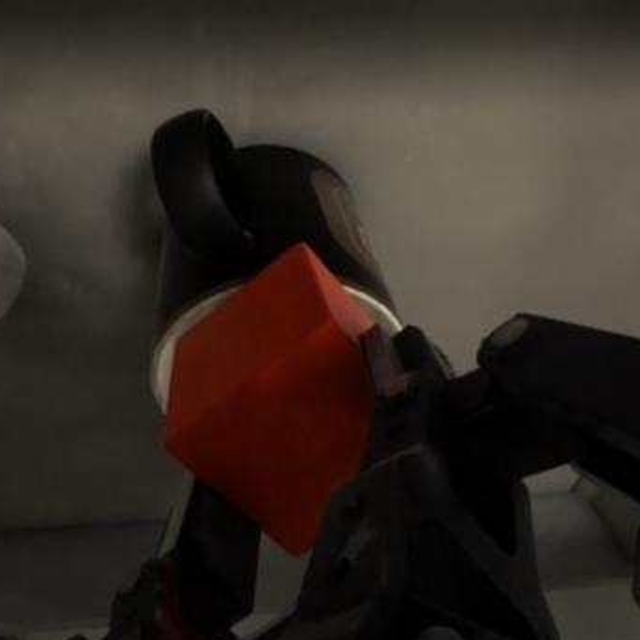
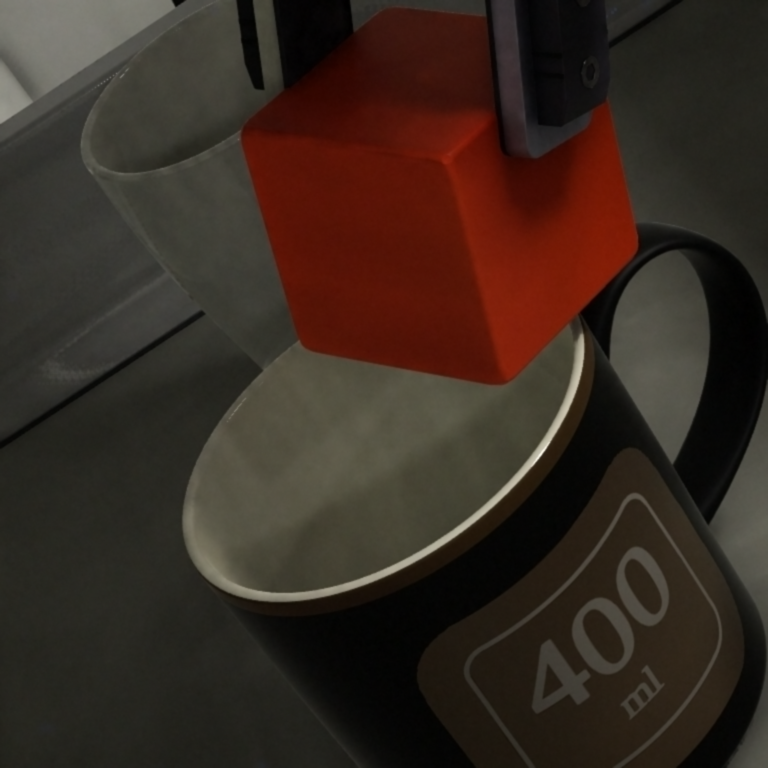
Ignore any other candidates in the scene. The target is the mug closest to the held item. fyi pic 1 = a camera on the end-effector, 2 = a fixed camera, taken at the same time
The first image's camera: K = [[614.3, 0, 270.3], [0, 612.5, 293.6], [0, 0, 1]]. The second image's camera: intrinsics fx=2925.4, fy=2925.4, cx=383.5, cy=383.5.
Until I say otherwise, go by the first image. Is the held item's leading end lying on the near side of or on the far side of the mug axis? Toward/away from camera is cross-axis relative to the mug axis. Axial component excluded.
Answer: near side
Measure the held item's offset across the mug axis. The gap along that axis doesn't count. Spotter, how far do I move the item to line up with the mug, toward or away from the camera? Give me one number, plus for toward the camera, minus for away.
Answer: -29 mm
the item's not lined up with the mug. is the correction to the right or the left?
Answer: to the left
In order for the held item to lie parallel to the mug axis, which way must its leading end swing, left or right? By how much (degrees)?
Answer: 2.1 degrees right
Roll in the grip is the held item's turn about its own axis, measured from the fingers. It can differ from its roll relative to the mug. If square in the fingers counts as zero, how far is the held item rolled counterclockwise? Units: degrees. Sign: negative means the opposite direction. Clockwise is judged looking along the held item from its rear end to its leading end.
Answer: -1.3
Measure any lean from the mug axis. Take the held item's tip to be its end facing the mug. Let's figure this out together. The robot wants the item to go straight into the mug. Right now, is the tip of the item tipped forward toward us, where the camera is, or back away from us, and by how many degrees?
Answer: Back away from us, 16.1 degrees.
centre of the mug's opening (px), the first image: (281, 377)
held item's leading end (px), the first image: (289, 346)
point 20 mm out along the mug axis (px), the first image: (287, 424)
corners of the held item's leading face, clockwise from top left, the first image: (173, 339), (301, 238), (399, 352), (278, 439)
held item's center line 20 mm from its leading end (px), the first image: (297, 382)
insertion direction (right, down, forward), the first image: [-0.09, -0.65, 0.75]
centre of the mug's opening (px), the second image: (377, 427)
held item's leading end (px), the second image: (471, 301)
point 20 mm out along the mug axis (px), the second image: (328, 355)
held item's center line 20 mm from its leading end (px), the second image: (449, 213)
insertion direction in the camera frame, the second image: [0.48, 0.70, 0.54]
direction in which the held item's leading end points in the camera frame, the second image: [0.22, 0.82, 0.52]
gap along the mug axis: 13 mm
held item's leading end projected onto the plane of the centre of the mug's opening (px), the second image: (501, 347)
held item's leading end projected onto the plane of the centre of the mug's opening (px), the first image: (284, 317)
